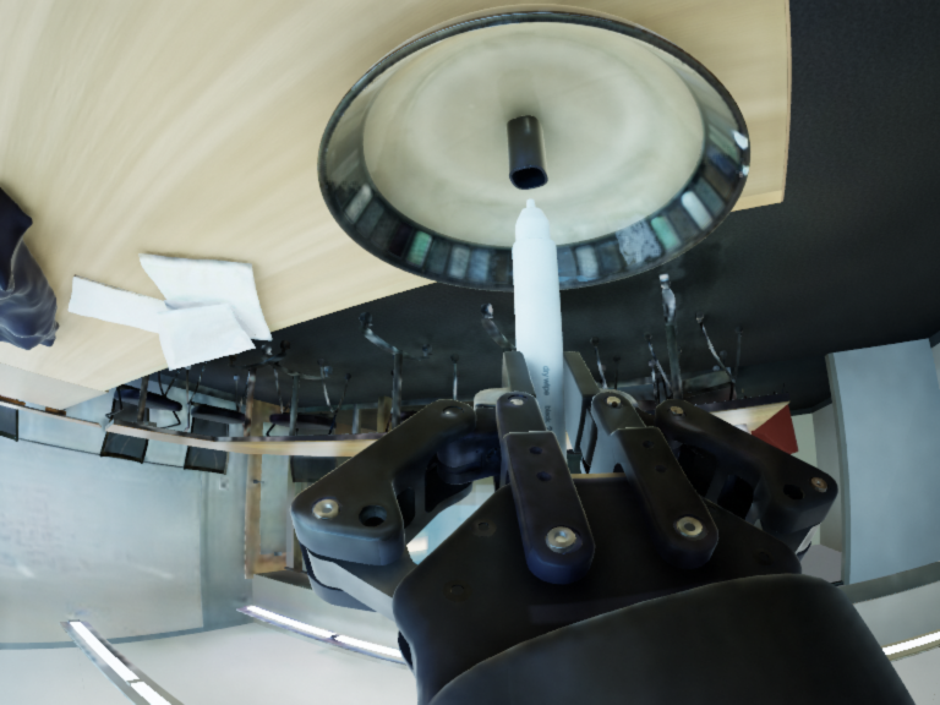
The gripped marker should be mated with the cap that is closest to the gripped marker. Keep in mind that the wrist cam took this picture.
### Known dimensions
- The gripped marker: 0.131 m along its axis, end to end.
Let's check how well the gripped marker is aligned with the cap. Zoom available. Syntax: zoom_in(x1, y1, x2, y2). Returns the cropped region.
zoom_in(460, 120, 620, 280)
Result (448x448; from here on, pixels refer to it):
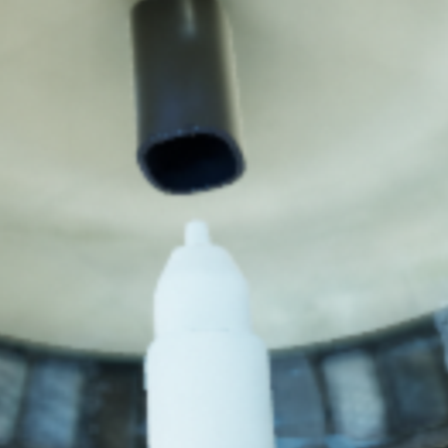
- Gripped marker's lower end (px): [196, 223]
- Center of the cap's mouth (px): [191, 162]
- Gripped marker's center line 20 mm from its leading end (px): [204, 330]
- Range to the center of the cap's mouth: 22.2 cm
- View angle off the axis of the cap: 51°
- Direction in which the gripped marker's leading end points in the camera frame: [0.00, -0.96, 0.28]
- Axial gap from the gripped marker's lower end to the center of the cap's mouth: 18.2 mm
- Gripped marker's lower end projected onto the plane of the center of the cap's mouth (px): [188, 137]
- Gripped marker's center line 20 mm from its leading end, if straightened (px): [204, 329]
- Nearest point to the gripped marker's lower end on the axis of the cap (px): [198, 247]

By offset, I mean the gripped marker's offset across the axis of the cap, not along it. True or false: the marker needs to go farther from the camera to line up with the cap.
True

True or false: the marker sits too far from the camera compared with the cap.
False
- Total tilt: 1°
